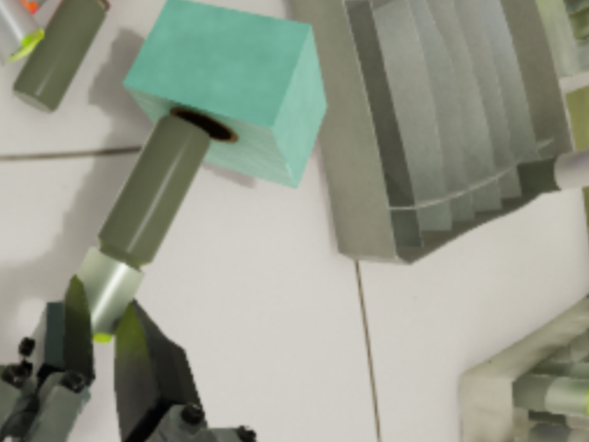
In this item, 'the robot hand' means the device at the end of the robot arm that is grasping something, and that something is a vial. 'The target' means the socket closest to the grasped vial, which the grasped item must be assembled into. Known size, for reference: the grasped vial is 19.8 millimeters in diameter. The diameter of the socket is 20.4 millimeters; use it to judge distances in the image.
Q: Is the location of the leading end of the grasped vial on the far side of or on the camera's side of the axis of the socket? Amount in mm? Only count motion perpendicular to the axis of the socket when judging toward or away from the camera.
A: Hard to tell from this view: somewhere between 4.0 mm to the camera's side and 9.0 mm to the far side. A closer look or another angle would help.

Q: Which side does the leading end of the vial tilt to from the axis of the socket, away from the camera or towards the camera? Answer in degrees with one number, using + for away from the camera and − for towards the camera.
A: -3

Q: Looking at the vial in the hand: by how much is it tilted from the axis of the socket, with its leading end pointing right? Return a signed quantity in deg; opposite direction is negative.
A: 1

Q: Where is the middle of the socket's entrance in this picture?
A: (203, 126)

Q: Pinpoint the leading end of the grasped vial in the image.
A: (186, 127)

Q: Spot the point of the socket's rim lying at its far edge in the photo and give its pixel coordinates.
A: (199, 133)

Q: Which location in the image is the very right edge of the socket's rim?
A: (231, 138)

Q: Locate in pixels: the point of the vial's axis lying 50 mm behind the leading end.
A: (119, 258)

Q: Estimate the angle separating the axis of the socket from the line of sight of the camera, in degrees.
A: 74°

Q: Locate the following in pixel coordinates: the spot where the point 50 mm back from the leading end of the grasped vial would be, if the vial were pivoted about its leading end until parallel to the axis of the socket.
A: (123, 260)

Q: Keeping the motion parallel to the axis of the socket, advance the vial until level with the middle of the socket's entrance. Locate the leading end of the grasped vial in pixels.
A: (189, 121)
